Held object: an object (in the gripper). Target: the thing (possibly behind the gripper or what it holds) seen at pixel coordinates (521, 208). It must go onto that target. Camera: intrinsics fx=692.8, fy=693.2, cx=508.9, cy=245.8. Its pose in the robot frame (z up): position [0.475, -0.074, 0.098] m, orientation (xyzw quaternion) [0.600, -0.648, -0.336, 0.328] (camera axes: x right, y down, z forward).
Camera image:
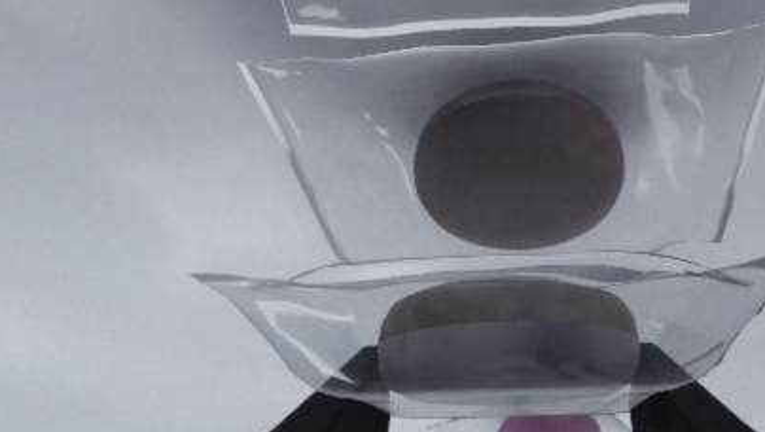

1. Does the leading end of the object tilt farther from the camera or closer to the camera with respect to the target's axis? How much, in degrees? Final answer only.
16° closer

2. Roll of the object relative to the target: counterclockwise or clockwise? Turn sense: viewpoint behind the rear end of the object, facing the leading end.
Clockwise

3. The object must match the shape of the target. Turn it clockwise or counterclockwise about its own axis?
Counterclockwise

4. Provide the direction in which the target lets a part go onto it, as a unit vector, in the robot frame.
[0.00, 0.00, -1.00]

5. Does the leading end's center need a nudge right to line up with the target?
Yes

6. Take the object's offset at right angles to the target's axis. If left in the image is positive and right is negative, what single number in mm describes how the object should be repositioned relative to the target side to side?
-3.1 mm

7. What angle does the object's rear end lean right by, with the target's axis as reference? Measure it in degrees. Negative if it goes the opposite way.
0

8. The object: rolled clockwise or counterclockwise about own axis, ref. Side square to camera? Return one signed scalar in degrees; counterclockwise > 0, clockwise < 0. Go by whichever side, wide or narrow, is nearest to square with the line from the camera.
2

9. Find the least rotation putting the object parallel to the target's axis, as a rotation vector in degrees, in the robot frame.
[1, 16, 0]

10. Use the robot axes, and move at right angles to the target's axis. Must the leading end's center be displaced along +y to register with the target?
No

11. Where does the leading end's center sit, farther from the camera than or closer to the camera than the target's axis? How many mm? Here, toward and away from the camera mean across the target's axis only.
5.8 mm closer

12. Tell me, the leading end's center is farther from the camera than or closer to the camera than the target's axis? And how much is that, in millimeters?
5.8 mm closer
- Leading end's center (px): (506, 294)
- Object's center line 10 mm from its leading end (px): (508, 354)
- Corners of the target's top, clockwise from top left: (367, 124), (662, 106), (635, 270), (419, 282)
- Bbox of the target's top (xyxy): [367, 106, 662, 282]
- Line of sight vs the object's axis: 76°
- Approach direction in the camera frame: [-0.02, -0.83, 0.56]
